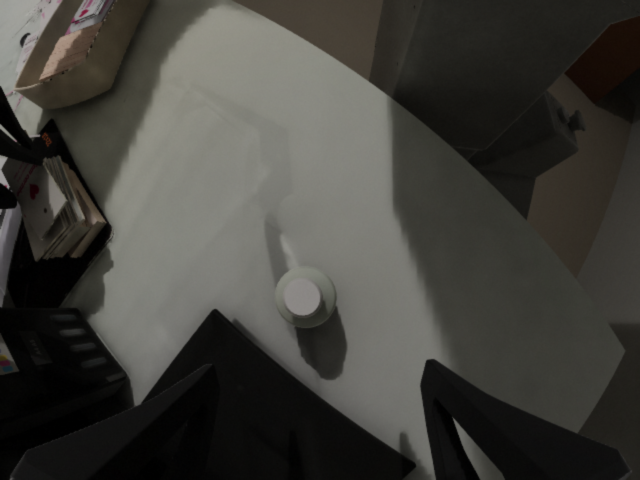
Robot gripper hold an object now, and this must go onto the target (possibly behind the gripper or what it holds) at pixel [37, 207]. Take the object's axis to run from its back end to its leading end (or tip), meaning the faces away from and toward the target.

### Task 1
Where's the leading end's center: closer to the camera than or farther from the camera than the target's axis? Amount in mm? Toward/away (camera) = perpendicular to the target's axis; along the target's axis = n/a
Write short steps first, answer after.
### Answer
Leading end at [31, 184], target at [37, 207]
Gap along the axis ≈ 21.2 mm
Pushed straight on, it lands at [47, 190]
Its miss has a component of 4.4 px closer to the camera
Scale that way ≈ 0.57 px/mm
Offset = 4.4 / 0.57 = 7.7 mm
Final answer: 7.7 mm closer
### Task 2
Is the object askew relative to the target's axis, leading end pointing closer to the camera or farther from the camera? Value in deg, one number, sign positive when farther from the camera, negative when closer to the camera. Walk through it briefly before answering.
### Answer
Leading end at [31, 184]
10 mm back along its center line: [24, 184]
If it were straight, that would be at [24, 180]
The difference has a component of 0.9 px closer to the camera
At about 0.55 px/mm, that's 0.9 / 0.55 = 1.6 mm
Its back end leans asin(1.6 / 10) = 9° that way, so its leading end points farther from the camera
Final answer: 9
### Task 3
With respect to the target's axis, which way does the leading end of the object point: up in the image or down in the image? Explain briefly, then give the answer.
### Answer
Leading end at [31, 184]
10 mm back along its center line: [24, 184]
If it were straight, that would be at [24, 180]
The difference has a component of 3.5 px down in the image
At about 1.19 px/mm, that's 3.5 / 1.19 = 2.9 mm
Its back end leans asin(2.9 / 10) = 17° that way, so its leading end points up in the image
Final answer: Up
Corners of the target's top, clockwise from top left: [43, 158], [64, 228], [35, 261], [16, 190]
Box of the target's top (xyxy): [16, 158, 64, 261]
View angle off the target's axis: 54°
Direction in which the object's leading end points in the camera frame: [-0.07, -0.17, 0.98]
